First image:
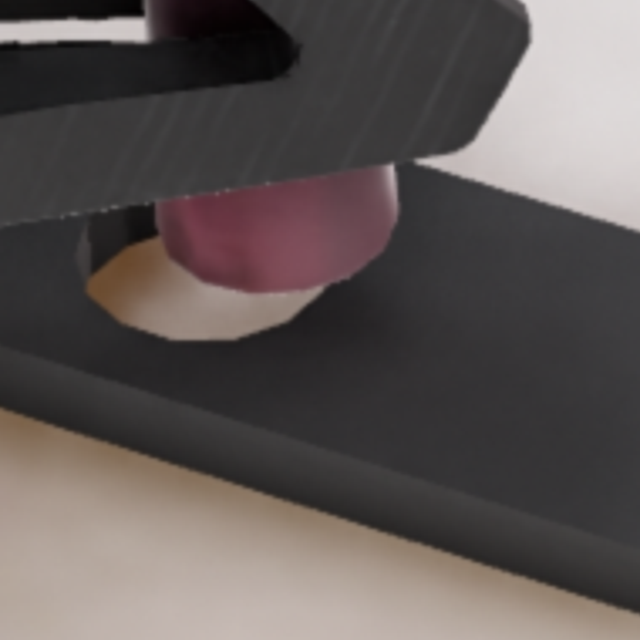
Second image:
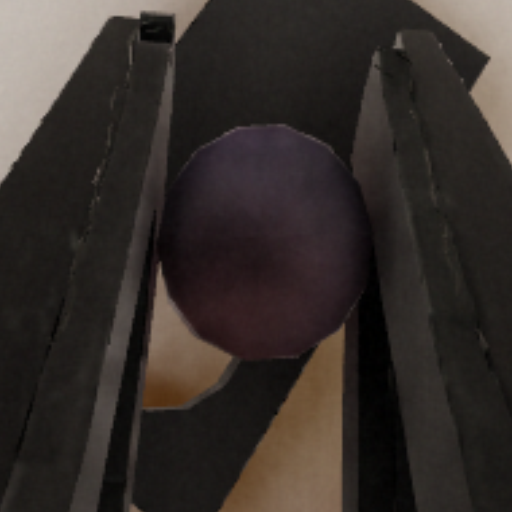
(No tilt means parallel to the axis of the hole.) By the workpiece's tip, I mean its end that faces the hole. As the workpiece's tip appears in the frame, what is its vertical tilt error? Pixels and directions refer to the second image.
Tip tilted up
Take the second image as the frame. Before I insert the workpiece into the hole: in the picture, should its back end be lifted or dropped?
Lifted
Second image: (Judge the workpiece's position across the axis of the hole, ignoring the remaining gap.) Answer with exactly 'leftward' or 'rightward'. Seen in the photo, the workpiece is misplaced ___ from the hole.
rightward
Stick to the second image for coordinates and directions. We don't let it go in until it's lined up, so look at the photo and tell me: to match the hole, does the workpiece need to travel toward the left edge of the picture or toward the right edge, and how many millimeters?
Toward the left edge, 6.5 mm
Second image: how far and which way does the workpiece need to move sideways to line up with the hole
6.5 mm left
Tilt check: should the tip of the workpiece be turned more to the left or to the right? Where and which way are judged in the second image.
left
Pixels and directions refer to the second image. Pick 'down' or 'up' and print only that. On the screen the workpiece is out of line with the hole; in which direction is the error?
up
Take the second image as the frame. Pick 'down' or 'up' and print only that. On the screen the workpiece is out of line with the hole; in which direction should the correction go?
down
